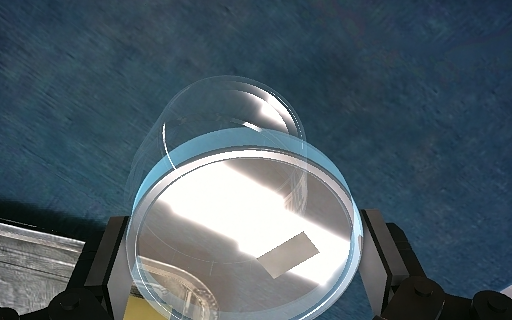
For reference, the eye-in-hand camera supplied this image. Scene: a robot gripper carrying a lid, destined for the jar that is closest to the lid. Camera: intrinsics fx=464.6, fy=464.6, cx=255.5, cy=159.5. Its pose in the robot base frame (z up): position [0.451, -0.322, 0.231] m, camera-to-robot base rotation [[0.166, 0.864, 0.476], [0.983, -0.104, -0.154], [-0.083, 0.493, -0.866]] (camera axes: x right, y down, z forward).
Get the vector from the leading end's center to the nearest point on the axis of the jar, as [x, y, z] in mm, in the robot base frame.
[8.8, -18.4, 0.0]

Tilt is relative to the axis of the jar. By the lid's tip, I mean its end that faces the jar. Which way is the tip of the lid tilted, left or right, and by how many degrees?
Left, 8 degrees

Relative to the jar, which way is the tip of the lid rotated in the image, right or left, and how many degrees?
Left, 8 degrees

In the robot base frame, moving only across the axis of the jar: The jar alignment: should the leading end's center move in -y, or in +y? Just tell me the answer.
-y

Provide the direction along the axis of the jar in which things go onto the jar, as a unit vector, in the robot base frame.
[0.00, 0.00, -1.00]

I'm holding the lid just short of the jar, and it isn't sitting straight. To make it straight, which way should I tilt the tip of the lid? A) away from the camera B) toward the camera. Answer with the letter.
B

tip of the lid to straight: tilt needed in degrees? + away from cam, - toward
-5°

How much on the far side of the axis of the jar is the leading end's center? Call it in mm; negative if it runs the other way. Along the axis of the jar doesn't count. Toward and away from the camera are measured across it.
-14.9

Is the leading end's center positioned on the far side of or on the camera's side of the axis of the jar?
Camera's side

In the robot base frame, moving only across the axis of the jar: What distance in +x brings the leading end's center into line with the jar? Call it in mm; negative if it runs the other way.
8.8

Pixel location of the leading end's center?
[244, 229]

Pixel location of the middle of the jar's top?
[213, 212]

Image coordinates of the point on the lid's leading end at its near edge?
[267, 128]

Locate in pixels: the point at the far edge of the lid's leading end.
[225, 311]

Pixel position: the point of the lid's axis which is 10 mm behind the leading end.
[245, 246]

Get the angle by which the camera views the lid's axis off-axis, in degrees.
35

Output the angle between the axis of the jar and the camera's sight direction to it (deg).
37

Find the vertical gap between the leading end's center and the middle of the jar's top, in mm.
25.7

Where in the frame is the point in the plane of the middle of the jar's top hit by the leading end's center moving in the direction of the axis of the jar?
[250, 192]

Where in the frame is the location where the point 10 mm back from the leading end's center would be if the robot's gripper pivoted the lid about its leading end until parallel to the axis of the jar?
[241, 247]
